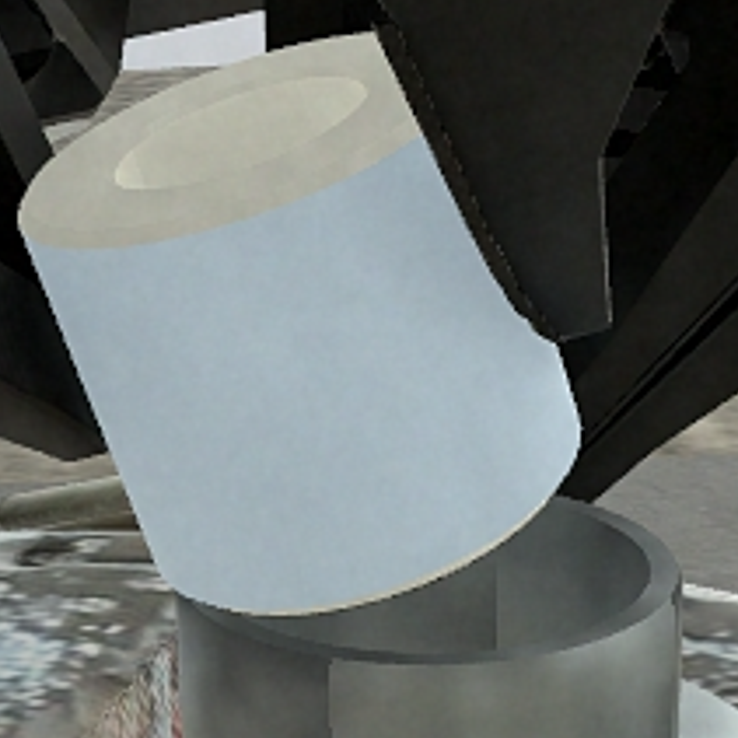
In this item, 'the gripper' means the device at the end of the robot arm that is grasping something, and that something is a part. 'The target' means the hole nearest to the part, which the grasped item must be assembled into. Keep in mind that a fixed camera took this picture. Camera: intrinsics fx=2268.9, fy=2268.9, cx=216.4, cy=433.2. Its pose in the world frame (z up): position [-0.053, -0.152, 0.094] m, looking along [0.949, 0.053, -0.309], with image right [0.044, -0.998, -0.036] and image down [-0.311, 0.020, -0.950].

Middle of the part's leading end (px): (369, 500)

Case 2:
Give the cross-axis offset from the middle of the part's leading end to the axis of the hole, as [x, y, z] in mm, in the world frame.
[1.5, -4.4, 0.0]

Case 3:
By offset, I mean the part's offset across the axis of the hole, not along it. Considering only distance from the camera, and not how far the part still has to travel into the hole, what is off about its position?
It is too close to the camera

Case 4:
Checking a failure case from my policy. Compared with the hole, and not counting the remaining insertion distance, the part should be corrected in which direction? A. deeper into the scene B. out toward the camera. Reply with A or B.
A
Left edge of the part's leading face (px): (162, 556)
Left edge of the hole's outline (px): (204, 566)

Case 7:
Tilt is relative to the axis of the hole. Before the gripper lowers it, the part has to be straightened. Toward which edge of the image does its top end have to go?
Right

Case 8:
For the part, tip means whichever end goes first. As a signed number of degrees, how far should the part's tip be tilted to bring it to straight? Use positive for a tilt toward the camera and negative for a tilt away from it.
+8.4°

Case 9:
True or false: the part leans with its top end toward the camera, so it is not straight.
True

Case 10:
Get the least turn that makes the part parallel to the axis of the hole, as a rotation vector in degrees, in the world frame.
[17, 8, 0]
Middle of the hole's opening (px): (426, 564)

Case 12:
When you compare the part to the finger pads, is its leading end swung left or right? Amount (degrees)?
Right, 0.1 degrees

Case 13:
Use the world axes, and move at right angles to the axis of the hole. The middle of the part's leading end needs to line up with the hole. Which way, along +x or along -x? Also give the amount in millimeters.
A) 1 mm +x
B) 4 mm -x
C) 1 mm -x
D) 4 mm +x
A
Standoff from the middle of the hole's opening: 6 mm
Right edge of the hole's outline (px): (650, 563)
